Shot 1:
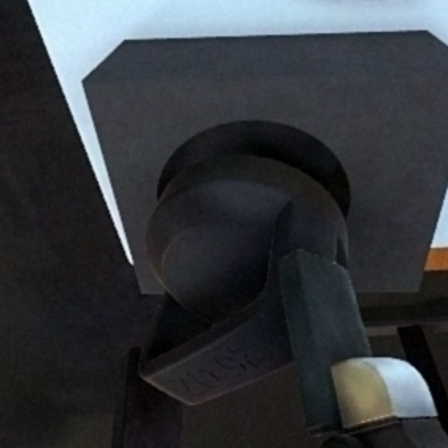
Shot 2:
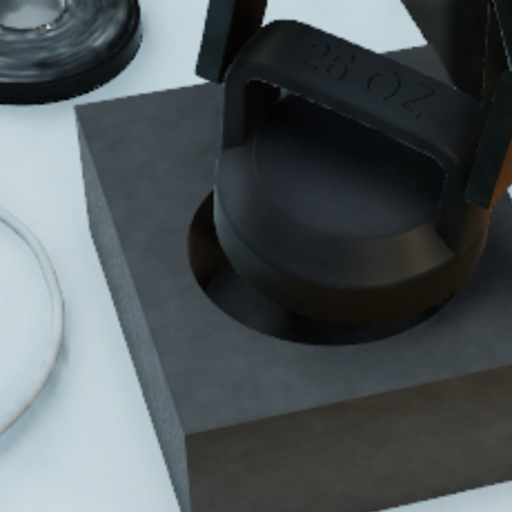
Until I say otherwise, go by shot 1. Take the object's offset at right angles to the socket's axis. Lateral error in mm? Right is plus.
-1.0 mm
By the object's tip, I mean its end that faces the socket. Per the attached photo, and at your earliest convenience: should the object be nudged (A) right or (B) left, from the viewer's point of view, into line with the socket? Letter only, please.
A
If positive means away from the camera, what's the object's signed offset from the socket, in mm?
+5.9 mm
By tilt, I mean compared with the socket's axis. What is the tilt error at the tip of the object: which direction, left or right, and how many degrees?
Right, 8°
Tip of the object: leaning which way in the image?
Right
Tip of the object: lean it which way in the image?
Left
